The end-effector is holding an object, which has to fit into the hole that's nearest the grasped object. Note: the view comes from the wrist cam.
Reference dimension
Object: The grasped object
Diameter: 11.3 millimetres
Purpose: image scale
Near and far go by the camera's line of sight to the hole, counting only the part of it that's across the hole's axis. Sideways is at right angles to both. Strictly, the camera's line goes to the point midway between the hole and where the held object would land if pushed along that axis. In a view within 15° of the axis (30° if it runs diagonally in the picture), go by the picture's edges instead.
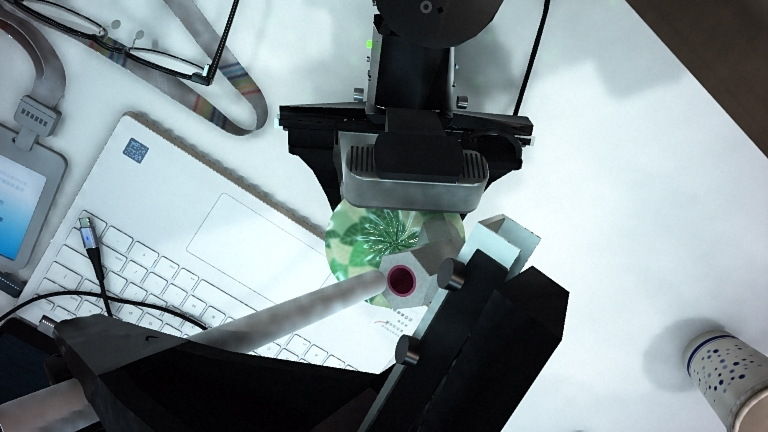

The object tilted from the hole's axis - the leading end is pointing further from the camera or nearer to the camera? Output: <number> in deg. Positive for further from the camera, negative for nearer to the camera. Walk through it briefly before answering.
If it were straight, the object would be seen about 32° from end-on
It's seen about 33° from end-on
Its tail end leans 33 - 32 = 1° further from the camera, so its leading end points nearer to the camera
Answer: -1
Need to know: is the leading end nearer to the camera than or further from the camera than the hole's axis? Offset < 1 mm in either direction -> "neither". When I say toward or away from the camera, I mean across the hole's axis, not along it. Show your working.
Leading end at [375, 281], hole at [401, 280]
Gap along the axis ≈ 17.8 mm
Pushed straight in, it lands at [393, 275]
Its miss has a component of 5.3 px further from the camera
Scale that way ≈ 1.8 px/mm
Offset = 5.3 / 1.8 = 2.9 mm
Answer: further
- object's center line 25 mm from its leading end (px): [345, 293]
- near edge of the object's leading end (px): [385, 277]
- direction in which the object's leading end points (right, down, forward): [0.49, -0.09, 0.87]
